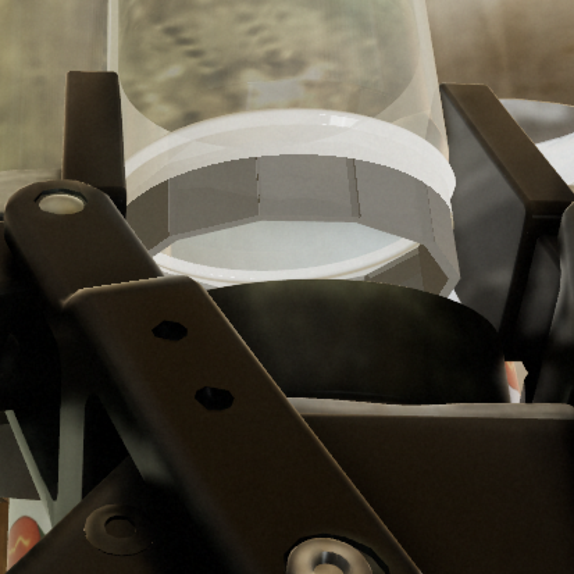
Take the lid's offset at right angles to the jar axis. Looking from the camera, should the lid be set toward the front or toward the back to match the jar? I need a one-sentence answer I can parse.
It should be set toward the back.
